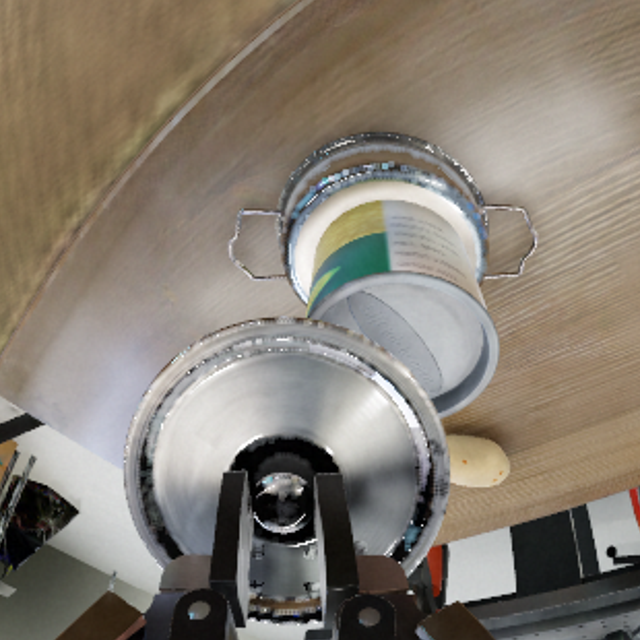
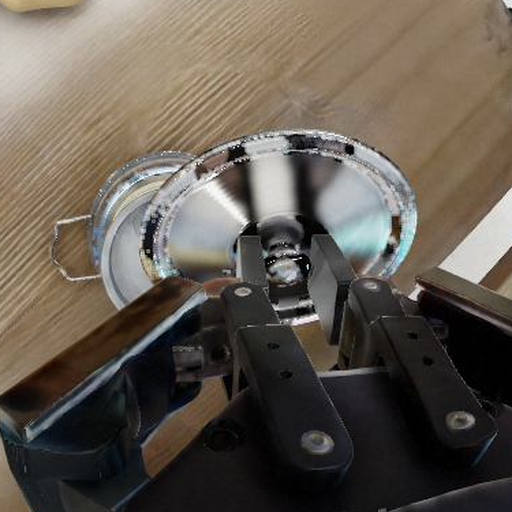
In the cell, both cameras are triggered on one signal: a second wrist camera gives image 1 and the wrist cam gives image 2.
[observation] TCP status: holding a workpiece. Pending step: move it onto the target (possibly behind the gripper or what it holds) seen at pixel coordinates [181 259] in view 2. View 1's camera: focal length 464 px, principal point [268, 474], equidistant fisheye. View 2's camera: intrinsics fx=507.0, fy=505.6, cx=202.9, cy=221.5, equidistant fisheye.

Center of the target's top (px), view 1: [394, 365]
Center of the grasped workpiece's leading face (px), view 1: [285, 486]
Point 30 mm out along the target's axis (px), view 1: [398, 437]
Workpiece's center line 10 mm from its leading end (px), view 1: [283, 500]
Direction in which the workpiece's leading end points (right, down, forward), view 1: [0.08, -0.35, 0.93]
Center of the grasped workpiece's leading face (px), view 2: [279, 242]
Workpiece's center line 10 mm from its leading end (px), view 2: [283, 263]
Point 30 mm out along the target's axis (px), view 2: [188, 276]
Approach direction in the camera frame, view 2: [-0.13, -0.14, 0.98]
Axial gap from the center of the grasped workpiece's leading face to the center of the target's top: 41 mm
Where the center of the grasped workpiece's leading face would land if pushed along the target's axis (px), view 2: [253, 225]
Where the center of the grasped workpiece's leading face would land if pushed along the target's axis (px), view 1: [299, 387]

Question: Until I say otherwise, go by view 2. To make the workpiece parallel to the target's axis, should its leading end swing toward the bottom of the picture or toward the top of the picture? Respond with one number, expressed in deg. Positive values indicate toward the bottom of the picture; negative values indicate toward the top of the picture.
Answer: 36

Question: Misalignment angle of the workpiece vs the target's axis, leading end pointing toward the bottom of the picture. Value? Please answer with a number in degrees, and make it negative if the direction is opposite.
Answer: -36

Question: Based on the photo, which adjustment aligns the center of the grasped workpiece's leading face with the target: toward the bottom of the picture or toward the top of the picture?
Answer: Down

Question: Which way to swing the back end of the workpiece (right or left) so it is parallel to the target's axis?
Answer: Right

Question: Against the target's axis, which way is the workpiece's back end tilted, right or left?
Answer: Left

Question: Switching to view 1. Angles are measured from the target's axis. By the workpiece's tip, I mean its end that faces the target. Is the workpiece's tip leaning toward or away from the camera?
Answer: It's leaning away from the camera.

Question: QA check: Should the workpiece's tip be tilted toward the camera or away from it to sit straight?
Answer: The tip should be tilted 36° toward the camera.

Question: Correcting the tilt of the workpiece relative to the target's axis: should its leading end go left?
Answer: No

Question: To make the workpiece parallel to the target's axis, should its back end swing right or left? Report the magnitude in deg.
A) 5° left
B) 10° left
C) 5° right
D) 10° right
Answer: A

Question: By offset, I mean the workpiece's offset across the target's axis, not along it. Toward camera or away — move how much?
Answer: 13 mm toward the camera.

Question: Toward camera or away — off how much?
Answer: 13 mm away from the camera.
